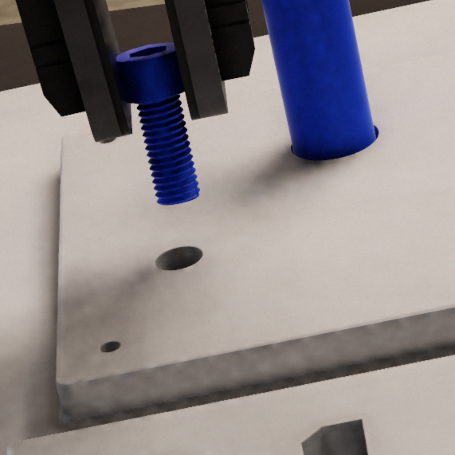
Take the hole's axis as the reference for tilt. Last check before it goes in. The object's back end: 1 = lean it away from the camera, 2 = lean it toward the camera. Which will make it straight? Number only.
2

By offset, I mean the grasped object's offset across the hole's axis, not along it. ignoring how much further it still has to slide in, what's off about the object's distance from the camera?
it's too far

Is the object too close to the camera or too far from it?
Too far

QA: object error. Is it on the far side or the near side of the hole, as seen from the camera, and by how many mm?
Far side, 2.5 mm

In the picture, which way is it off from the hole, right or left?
right

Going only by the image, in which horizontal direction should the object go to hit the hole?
Leftward
